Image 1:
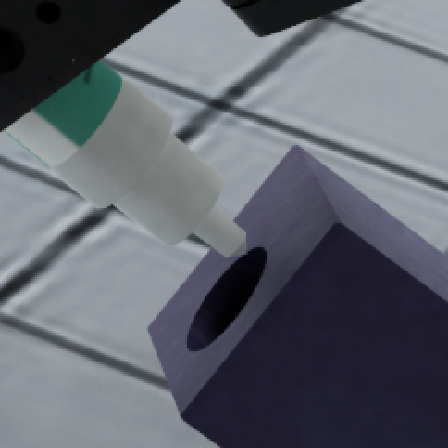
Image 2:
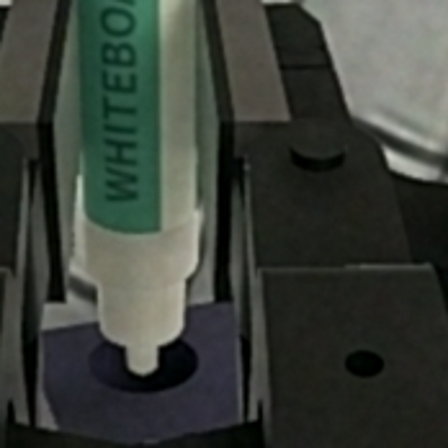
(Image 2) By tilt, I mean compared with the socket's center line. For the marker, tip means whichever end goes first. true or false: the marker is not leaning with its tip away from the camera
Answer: false
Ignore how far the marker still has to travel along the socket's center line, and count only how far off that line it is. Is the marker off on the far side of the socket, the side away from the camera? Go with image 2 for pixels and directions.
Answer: No
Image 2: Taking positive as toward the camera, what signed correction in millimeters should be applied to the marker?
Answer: -6.9 mm
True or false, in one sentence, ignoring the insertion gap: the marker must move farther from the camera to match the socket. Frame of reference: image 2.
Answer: True, it must move farther from the camera.
